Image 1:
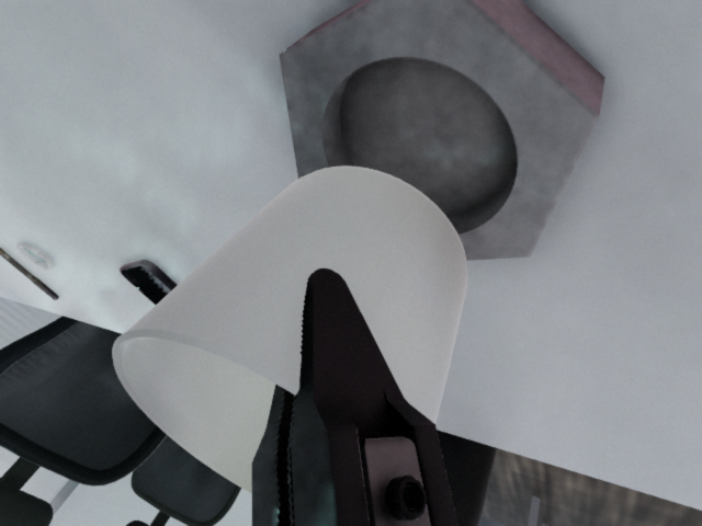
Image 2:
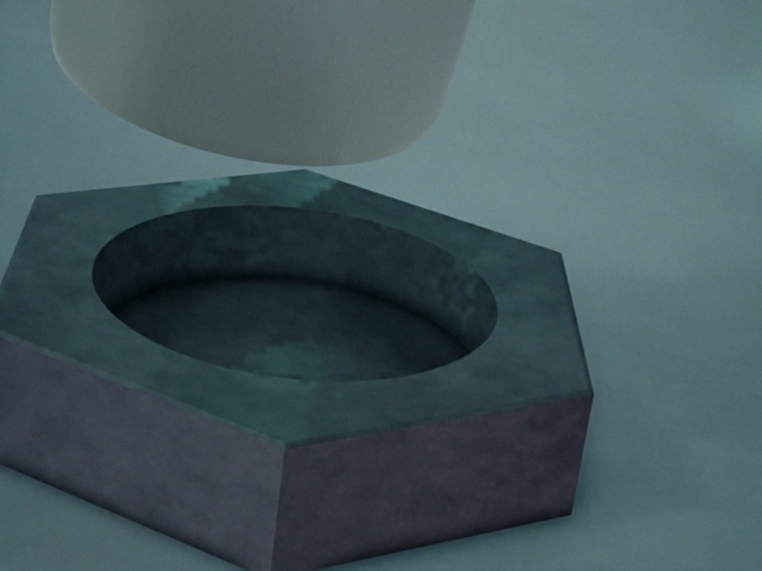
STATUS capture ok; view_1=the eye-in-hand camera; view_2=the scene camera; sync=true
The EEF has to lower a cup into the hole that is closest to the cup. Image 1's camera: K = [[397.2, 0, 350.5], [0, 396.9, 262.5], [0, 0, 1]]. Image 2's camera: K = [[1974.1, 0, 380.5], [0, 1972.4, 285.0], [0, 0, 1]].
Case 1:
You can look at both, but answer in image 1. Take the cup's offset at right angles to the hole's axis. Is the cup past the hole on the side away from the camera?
Yes
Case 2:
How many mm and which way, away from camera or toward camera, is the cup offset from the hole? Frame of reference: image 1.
17 mm away from the camera.
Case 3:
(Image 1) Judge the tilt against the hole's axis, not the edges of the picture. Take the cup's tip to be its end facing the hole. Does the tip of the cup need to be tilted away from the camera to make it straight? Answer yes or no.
no
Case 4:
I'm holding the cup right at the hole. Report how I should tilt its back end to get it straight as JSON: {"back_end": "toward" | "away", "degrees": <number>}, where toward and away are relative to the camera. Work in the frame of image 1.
{"back_end": "away", "degrees": 9}
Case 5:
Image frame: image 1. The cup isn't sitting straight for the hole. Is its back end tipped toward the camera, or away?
Toward
